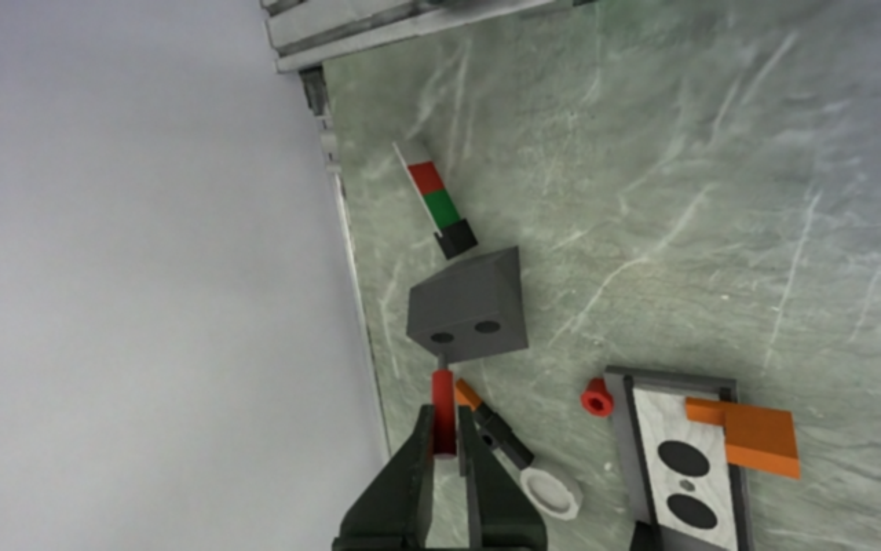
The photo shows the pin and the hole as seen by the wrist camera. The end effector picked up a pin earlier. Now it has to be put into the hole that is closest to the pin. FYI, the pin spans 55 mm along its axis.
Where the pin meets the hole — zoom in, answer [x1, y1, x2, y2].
[350, 270, 500, 420]
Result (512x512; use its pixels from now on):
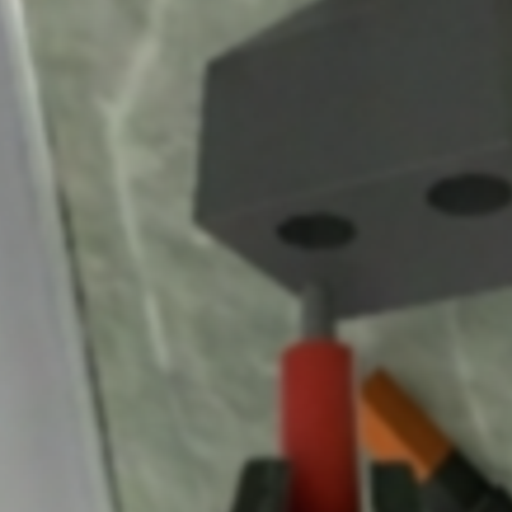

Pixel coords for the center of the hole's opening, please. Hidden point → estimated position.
[317, 231]

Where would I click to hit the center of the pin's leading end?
[318, 283]

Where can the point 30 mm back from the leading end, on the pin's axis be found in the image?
[320, 459]

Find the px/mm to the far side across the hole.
2.5

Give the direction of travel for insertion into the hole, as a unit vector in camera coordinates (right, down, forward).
[0.01, -0.80, 0.59]

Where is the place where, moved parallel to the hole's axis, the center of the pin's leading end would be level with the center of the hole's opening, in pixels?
[318, 228]

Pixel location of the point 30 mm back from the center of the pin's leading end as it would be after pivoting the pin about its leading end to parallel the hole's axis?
[316, 463]

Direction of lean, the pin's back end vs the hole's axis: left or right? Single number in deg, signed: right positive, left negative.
1

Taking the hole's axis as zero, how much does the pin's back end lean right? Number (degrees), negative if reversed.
1
